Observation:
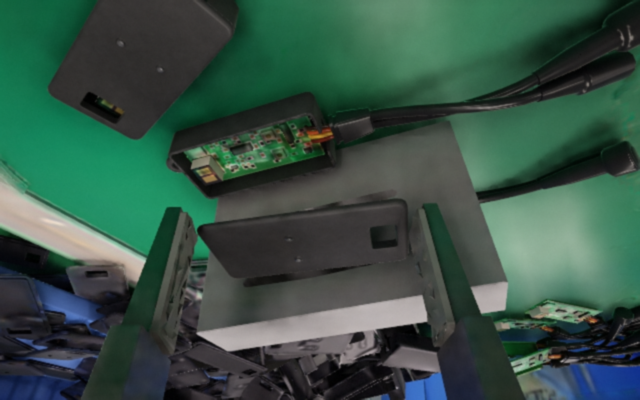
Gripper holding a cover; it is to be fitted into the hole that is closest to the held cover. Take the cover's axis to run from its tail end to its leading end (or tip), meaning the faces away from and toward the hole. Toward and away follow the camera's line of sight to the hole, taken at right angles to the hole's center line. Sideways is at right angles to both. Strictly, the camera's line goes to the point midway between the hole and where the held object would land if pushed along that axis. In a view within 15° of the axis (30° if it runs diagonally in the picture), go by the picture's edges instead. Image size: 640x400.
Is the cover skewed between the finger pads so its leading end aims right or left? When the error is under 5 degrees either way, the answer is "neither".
right
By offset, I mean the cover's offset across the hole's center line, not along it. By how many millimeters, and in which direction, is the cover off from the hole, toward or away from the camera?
3 mm toward the camera
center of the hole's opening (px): [321, 269]
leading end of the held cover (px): [317, 269]
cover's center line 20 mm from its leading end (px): [306, 240]
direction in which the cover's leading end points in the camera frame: [0.18, 0.62, 0.76]
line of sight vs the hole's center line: 32 degrees
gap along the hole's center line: 7 mm
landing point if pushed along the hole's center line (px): [323, 276]
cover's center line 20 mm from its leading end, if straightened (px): [298, 243]
